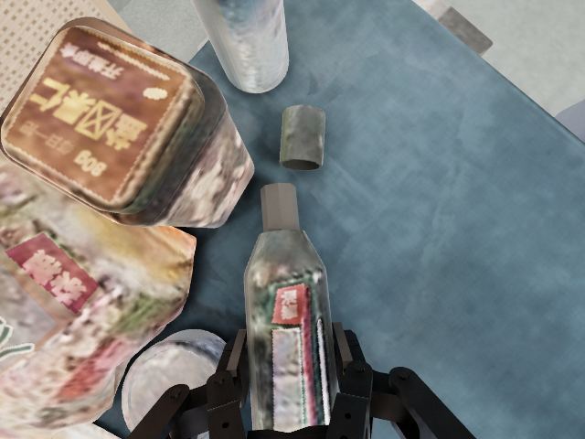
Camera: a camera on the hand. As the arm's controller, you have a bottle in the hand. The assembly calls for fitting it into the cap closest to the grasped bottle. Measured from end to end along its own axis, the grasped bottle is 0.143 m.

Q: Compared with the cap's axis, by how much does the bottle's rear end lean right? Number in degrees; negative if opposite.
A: 9

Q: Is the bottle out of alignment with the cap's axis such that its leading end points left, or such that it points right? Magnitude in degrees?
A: Left, 9°

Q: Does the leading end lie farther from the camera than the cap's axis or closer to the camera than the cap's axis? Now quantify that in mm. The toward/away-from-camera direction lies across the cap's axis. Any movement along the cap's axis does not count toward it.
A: Can't tell exactly from this view: somewhere between 4 mm closer and 7 mm farther. A closer look or another angle would help.

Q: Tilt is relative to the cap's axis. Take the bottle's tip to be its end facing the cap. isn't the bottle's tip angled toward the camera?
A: no

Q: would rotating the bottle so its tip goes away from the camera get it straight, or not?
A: no

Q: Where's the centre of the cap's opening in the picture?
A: (300, 165)

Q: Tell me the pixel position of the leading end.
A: (277, 187)

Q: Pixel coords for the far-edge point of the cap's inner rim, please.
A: (299, 170)

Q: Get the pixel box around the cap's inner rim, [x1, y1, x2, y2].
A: [282, 160, 319, 170]

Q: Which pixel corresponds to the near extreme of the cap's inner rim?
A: (302, 160)

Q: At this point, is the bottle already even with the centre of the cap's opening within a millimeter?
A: No

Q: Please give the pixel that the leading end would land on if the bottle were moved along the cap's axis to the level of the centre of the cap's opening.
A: (279, 165)
